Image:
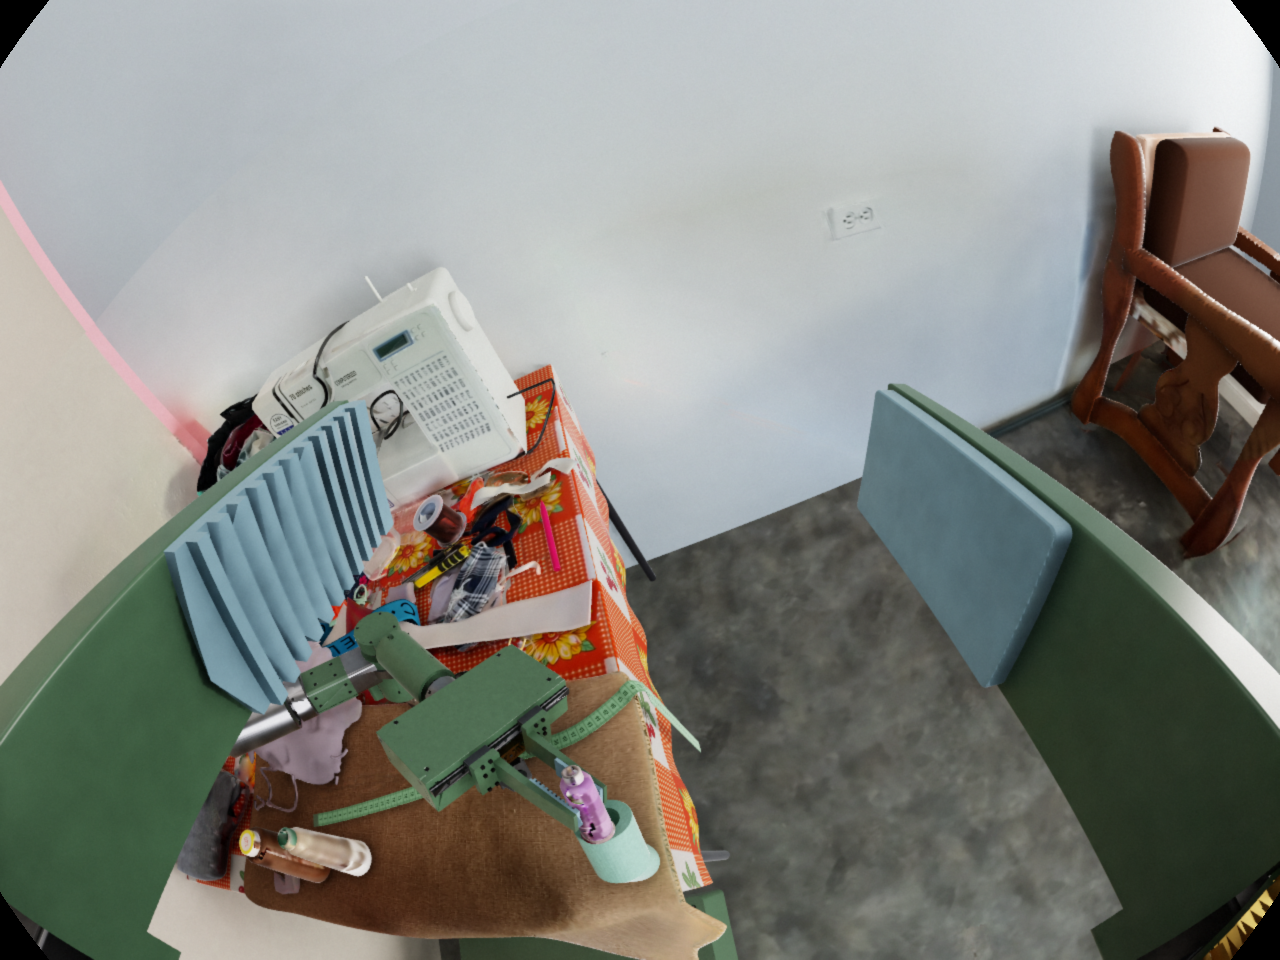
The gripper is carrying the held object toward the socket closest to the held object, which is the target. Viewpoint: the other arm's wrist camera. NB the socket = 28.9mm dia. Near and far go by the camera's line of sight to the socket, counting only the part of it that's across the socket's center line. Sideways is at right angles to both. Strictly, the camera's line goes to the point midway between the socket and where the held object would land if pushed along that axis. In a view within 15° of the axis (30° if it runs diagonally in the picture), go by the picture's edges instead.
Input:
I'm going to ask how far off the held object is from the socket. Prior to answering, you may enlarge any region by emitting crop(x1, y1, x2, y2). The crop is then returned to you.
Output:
crop(520, 730, 650, 860)
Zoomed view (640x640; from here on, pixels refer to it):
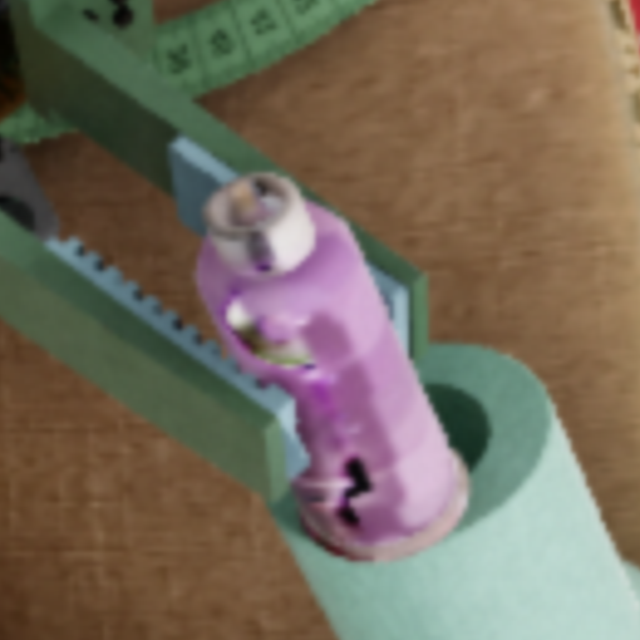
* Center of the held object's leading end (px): (385, 501)
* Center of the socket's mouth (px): (404, 443)
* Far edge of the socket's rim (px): (379, 391)
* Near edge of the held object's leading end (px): (412, 557)
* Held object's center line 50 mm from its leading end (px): (297, 292)
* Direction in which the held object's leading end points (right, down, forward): [0.22, 0.96, 0.19]
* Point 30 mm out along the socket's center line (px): (347, 320)
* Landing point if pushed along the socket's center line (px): (388, 506)
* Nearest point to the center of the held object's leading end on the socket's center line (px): (401, 438)

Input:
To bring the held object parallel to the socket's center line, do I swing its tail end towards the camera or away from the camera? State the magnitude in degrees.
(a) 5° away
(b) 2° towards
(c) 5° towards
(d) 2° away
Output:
d

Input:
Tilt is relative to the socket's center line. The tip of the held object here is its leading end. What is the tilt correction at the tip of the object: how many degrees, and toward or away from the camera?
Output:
2° toward the camera

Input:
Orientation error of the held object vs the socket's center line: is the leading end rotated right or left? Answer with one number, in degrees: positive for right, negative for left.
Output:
-2

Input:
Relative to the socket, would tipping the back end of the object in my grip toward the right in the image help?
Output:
No

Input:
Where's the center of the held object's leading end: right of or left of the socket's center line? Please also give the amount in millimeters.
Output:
Left, 7 mm

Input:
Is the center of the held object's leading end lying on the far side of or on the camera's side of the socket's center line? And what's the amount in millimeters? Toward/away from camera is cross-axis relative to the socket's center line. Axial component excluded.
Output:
Camera's side, 13 mm

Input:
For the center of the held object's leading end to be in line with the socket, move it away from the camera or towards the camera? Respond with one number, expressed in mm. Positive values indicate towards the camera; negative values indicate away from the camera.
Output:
-13
